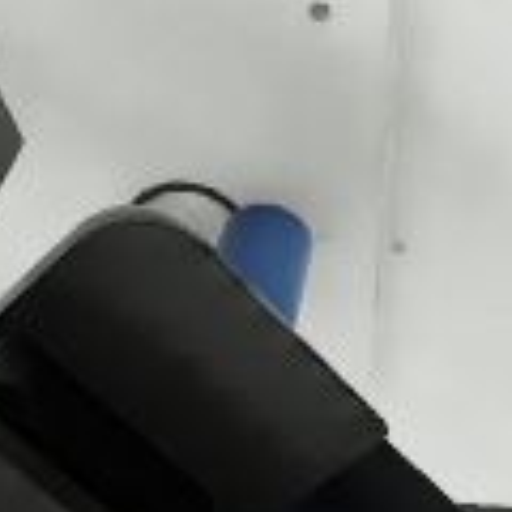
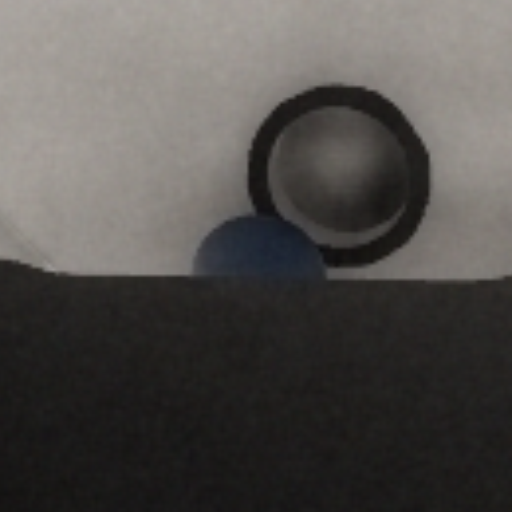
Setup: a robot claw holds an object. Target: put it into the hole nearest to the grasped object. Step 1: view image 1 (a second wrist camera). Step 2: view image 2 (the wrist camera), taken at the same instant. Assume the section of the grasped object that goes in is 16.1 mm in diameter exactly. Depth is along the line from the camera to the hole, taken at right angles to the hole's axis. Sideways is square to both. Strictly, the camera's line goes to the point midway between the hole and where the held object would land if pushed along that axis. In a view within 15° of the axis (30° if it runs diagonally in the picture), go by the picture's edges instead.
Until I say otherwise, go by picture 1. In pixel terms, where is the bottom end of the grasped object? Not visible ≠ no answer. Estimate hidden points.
(267, 240)
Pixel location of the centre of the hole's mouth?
(187, 227)
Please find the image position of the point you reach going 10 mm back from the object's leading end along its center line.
(257, 275)
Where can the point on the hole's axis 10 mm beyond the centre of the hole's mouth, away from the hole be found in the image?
(178, 268)
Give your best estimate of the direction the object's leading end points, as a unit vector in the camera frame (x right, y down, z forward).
[0.15, -0.67, 0.73]
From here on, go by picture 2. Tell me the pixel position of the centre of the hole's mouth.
(337, 178)
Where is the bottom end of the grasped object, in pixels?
(258, 277)
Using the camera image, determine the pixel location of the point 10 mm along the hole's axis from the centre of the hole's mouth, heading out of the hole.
(326, 198)
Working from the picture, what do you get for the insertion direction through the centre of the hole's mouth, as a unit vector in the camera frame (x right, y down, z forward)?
[0.22, -0.09, 0.97]
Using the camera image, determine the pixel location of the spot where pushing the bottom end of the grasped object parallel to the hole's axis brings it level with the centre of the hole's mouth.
(263, 269)
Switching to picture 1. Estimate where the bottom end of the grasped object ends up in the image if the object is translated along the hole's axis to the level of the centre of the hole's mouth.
(269, 226)
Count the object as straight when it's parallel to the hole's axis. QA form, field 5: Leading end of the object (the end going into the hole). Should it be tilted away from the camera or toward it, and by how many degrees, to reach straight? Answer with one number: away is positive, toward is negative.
-9°
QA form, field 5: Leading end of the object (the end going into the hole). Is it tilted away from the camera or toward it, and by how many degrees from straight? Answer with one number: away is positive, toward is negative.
9°
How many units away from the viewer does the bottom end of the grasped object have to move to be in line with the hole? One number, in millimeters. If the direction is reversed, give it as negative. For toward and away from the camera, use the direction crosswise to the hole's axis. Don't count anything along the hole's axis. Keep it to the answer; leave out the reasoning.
4.1
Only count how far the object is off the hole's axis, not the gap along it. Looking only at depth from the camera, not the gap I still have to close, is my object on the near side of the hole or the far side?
It's on the near side.
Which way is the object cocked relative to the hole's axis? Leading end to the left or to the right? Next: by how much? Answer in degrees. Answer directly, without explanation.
Right, 4°
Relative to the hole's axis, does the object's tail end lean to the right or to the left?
Left
